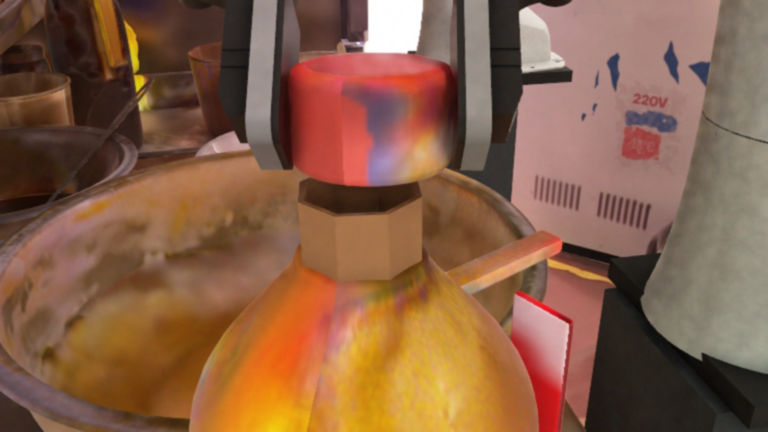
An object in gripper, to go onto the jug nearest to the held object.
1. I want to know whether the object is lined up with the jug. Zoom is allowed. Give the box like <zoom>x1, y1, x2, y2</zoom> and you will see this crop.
<zoom>250, 20, 530, 300</zoom>
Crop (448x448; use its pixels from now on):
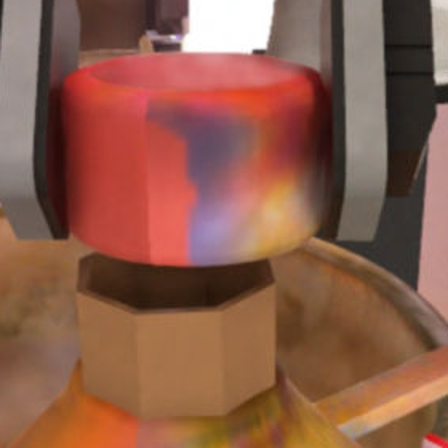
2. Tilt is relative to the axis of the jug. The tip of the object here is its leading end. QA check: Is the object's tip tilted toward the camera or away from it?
The tip is tilted 4° toward the camera.
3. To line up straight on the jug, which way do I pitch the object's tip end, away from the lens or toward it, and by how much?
Away from the lens, 4°
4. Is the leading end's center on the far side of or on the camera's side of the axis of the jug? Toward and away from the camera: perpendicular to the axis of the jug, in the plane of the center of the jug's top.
Camera's side
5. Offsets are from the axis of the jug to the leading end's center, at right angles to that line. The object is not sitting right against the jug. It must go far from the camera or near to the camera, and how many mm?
Far from the camera, by 2.5 mm.
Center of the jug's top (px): [174, 269]
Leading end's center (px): [195, 226]
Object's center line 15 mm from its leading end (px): [193, 121]
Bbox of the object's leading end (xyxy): [68, 191, 322, 269]
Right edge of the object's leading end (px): [322, 223]
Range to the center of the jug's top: 17.0 cm
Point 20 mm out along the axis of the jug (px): [170, 137]
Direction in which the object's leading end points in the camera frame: [0.01, 0.93, 0.38]
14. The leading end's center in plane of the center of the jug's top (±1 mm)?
No
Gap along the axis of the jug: 7.7 mm
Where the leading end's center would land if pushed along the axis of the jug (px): [196, 276]
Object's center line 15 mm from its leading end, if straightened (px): [194, 123]
